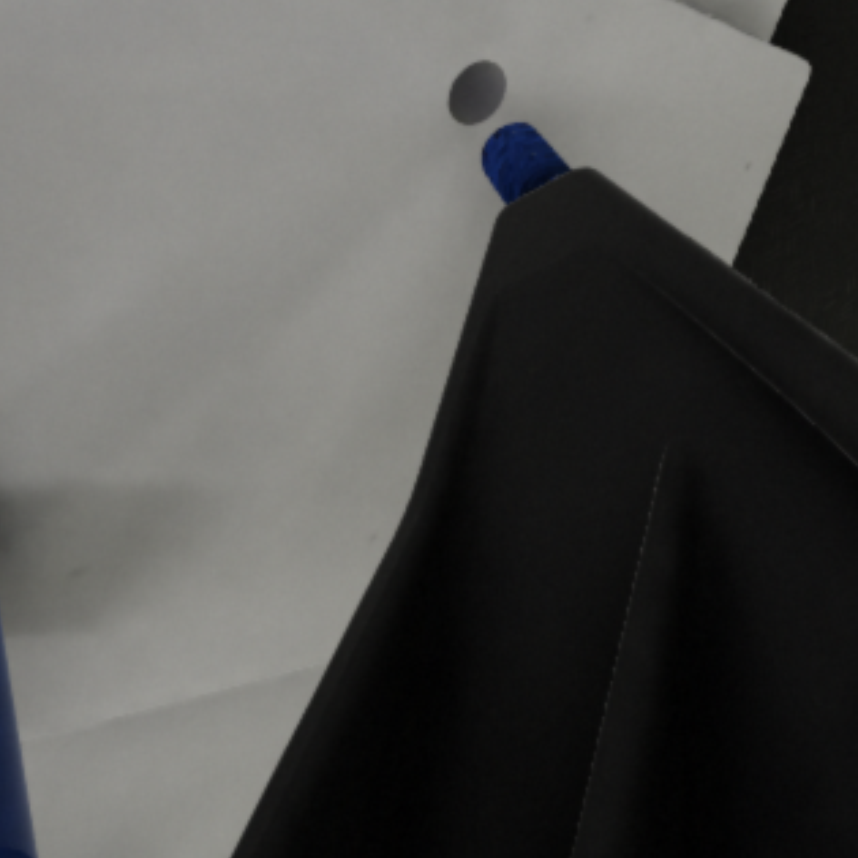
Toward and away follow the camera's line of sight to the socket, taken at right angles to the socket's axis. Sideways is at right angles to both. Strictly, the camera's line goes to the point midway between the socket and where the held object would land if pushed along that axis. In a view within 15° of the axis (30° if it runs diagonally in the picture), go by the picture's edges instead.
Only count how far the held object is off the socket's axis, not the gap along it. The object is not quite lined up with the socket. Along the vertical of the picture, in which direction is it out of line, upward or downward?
Downward
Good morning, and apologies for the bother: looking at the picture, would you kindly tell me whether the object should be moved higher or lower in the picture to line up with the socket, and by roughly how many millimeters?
Higher, by 3.6 mm
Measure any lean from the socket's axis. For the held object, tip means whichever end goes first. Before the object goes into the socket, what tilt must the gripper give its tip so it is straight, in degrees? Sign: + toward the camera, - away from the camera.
+16°
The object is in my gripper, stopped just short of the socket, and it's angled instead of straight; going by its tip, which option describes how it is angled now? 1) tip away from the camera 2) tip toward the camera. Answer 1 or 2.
1
